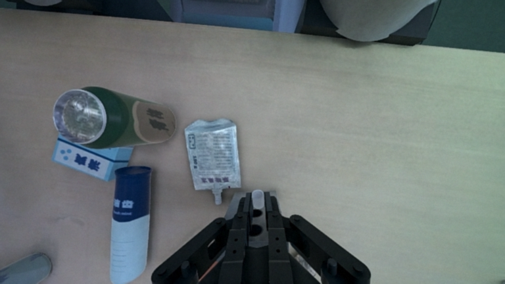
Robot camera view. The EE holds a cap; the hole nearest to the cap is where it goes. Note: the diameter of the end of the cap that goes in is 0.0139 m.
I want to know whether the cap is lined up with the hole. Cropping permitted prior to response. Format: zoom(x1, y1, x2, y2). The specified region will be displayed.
zoom(220, 150, 320, 250)
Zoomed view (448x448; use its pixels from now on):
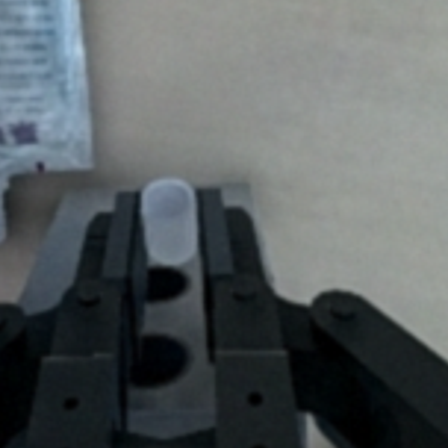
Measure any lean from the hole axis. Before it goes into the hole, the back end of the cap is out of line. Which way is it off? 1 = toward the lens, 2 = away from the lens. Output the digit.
1
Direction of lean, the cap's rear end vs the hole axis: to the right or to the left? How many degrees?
1.2° left
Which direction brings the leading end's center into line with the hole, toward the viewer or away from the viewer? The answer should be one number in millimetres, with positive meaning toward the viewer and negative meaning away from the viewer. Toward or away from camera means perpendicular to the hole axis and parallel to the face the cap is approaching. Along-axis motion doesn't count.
-6.4
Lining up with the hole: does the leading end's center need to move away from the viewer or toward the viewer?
Away
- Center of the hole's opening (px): (155, 283)
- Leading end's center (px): (171, 246)
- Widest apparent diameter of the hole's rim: 64 px
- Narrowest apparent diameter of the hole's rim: 35 px
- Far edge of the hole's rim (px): (154, 267)
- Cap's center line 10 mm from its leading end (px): (169, 219)
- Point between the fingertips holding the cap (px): (170, 237)
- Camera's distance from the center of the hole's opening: 20.7 cm
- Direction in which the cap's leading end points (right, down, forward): [0.08, 0.88, 0.46]
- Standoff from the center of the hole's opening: 13.6 mm
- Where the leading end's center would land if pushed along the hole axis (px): (175, 295)
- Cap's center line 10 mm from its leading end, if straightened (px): (169, 210)
